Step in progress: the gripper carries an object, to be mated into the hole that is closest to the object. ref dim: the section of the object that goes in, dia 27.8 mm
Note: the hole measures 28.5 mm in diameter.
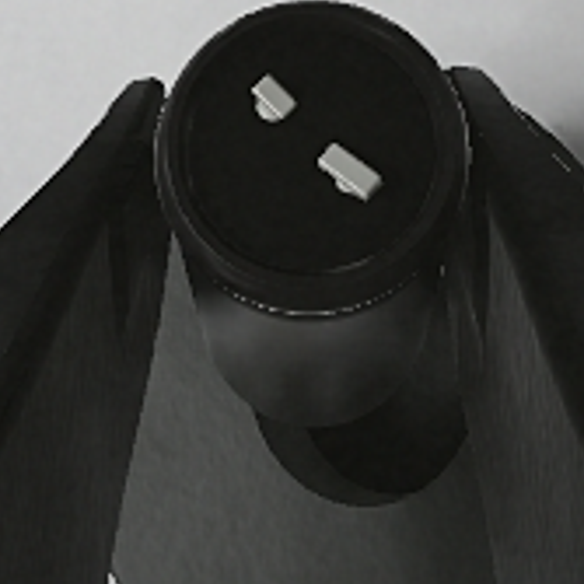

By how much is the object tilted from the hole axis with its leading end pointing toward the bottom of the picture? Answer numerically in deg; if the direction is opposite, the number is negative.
11

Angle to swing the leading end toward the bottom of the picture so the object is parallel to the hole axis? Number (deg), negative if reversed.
-11

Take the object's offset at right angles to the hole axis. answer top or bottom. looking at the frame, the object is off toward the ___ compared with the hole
top

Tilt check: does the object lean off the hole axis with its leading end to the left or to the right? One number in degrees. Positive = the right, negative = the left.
-11

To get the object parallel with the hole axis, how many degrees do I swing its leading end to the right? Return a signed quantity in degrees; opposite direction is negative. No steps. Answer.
11
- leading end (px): (315, 295)
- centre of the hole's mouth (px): (361, 357)
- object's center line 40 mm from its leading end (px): (312, 151)
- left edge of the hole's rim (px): (246, 358)
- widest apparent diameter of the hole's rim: 280 px
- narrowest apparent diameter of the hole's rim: 234 px
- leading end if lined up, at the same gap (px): (356, 355)
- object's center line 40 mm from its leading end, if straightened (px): (225, 244)
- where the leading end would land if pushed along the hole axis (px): (321, 298)
